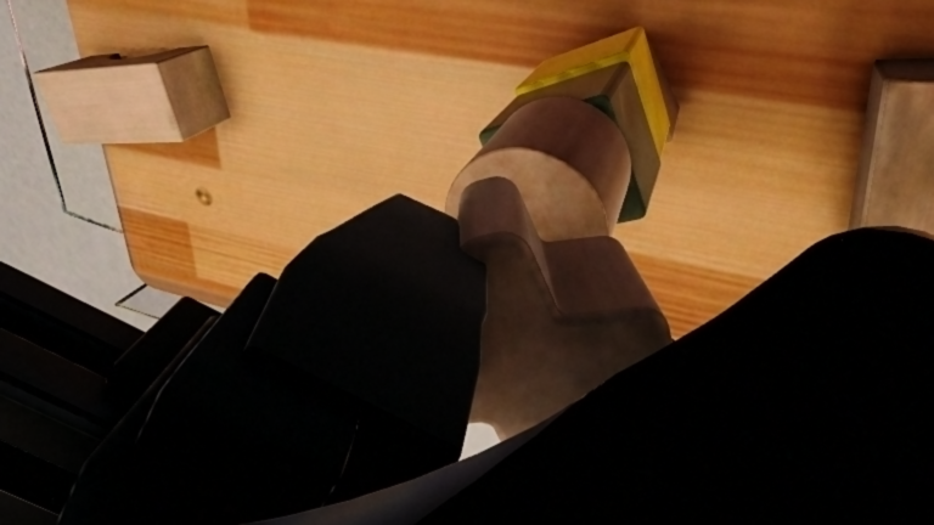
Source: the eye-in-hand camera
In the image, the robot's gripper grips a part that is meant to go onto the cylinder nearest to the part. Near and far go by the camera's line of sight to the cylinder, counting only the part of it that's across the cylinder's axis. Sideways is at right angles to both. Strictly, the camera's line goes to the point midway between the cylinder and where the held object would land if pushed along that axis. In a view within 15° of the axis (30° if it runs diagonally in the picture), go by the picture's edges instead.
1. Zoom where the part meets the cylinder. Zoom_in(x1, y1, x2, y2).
zoom_in(330, 90, 760, 520)
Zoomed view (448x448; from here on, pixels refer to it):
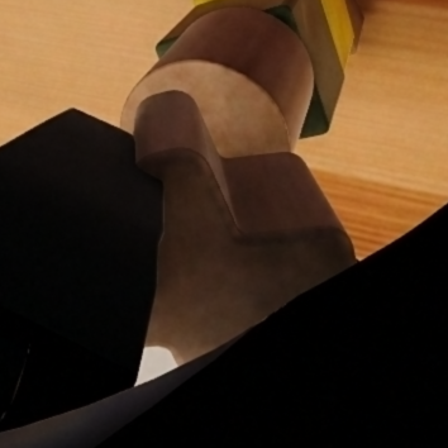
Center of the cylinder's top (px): (201, 145)
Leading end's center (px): (191, 203)
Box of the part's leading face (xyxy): [63, 75, 325, 316]
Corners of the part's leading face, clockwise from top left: (155, 75), (325, 170), (223, 316), (63, 236)
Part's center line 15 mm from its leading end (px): (197, 254)
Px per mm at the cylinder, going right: 6.3
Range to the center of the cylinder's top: 11.3 cm
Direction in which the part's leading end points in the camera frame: [0.02, -0.36, 0.93]
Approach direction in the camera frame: [0.34, -0.48, 0.81]
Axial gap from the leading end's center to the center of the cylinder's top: 19 mm
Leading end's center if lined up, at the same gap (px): (162, 207)
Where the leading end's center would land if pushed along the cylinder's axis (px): (226, 141)
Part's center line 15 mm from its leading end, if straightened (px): (155, 268)

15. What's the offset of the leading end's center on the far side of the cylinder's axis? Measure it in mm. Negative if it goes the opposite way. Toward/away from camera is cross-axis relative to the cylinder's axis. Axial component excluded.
-3

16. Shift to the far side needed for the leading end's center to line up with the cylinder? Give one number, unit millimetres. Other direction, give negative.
3

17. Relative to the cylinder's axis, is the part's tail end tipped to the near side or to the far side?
Near side

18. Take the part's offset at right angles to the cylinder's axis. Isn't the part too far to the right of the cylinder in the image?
Yes

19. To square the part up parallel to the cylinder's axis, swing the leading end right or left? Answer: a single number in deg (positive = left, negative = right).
-13
